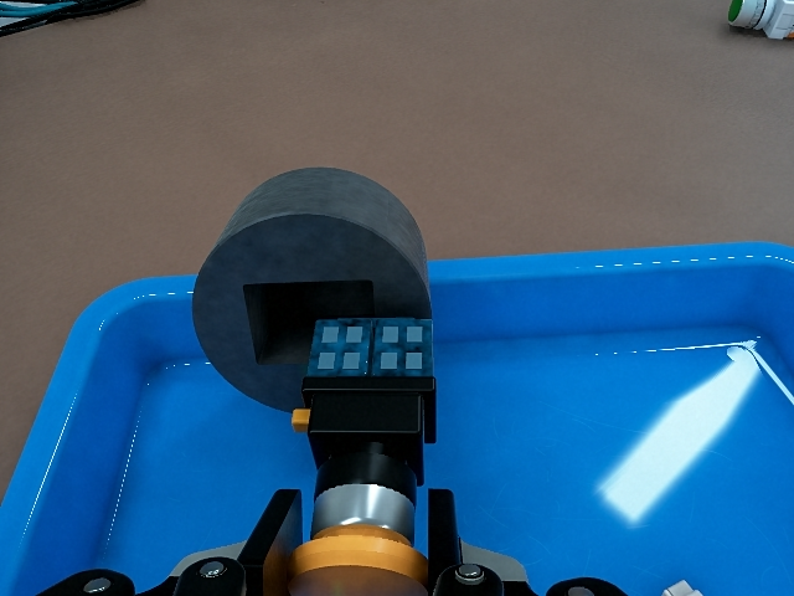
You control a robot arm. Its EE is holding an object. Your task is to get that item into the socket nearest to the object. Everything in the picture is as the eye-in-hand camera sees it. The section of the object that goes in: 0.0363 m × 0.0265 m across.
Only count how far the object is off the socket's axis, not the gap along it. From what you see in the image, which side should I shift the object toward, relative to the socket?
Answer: The left

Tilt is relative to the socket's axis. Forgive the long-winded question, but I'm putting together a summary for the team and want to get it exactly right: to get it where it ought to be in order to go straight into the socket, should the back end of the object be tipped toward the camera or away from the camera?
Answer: Toward

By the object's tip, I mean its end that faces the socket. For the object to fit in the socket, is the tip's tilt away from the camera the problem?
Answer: No
